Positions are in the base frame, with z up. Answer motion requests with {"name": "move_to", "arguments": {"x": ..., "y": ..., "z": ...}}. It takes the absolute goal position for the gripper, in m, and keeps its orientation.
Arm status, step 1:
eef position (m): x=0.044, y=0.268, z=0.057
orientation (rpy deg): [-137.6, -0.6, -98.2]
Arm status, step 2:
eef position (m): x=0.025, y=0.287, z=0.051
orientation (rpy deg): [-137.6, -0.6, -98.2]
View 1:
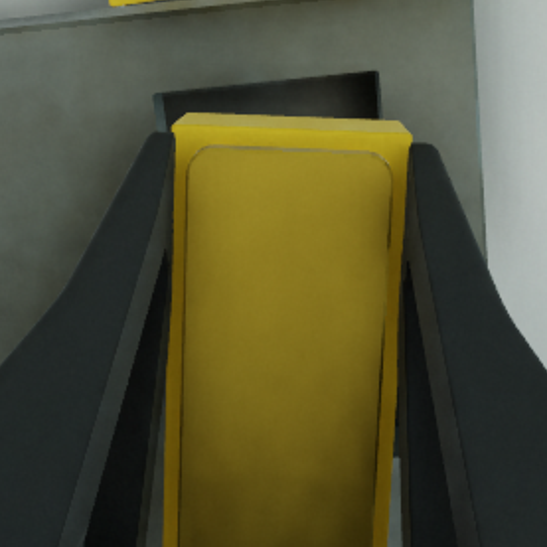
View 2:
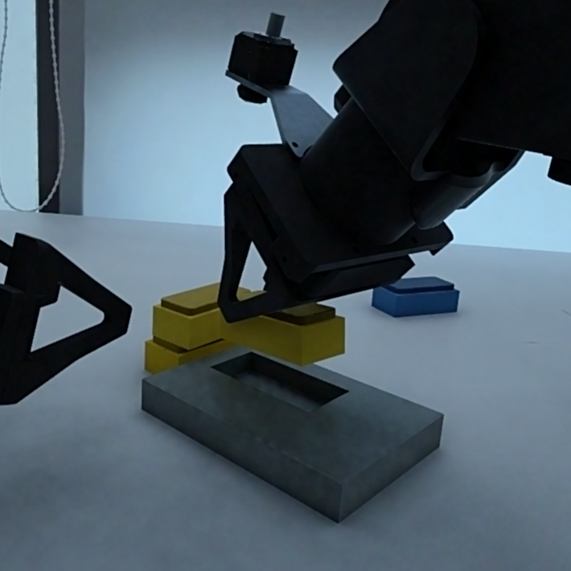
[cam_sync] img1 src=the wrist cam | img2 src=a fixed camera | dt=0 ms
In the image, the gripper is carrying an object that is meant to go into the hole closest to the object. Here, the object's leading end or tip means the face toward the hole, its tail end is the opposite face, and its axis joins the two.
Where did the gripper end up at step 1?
x=0.044, y=0.268, z=0.057

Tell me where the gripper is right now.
x=0.025, y=0.287, z=0.051
